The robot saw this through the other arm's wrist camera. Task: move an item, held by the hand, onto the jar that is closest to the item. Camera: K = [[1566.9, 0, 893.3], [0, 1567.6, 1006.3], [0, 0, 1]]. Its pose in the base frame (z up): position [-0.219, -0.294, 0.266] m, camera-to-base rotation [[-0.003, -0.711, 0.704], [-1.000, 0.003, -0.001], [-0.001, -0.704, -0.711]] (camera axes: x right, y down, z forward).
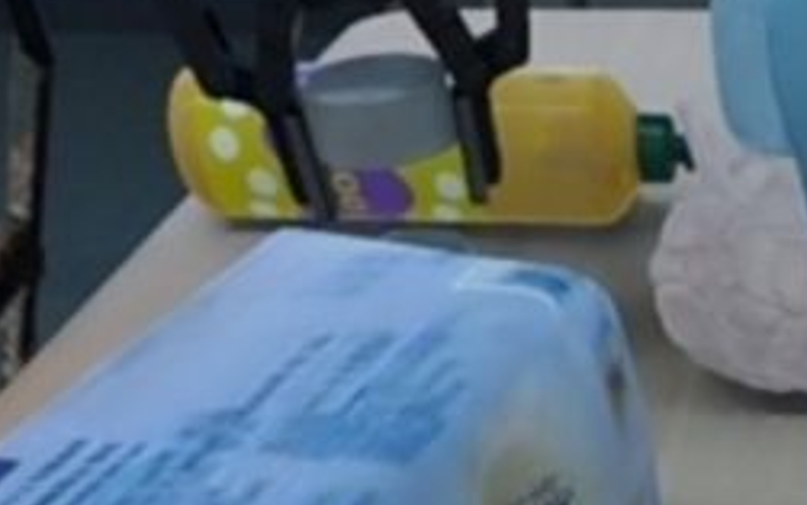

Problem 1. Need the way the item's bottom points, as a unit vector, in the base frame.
[0.04, -0.04, -1.00]

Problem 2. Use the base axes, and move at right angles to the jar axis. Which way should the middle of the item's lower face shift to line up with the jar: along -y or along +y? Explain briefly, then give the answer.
Move right ≈ 1.6 mm, along [0.28, -0.96, 0.00]
Move to the far side ≈ -5.1 mm, along [0.96, 0.28, 0.00]
y: 1.6 × -0.96 + -5.1 × 0.28 = -3.0 mm
Final answer: -y

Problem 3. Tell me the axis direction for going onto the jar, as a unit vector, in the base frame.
[0.00, 0.00, -1.00]

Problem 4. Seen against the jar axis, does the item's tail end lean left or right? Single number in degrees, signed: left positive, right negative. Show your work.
Bottom at (389, 144)
20 mm back along its center line: (373, 84)
If it were straight, that would be at (376, 84)
The difference has a component of 3.0 px left
At about 2.81 px/mm, that's 3.0 / 2.81 = 1.1 mm
Its tail end leans asin(1.1 / 20) = 3° that way, so its bottom points right
Final answer: 3

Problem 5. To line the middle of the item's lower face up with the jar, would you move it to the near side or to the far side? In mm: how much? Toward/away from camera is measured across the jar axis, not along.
Hard to tell from this view: somewhere between 9.0 mm to the near side and 6.0 mm to the far side. I'd look again from closer, or from another side.

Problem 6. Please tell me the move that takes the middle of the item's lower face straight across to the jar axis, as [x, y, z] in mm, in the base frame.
[-4.4, -3.0, 0.0]
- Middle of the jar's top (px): (415, 248)
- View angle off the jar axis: 71°
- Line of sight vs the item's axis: 73°
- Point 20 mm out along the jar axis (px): (404, 193)
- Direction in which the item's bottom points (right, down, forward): [0.05, 0.68, 0.74]
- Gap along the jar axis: 35.8 mm
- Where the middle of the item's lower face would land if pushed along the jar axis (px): (410, 244)
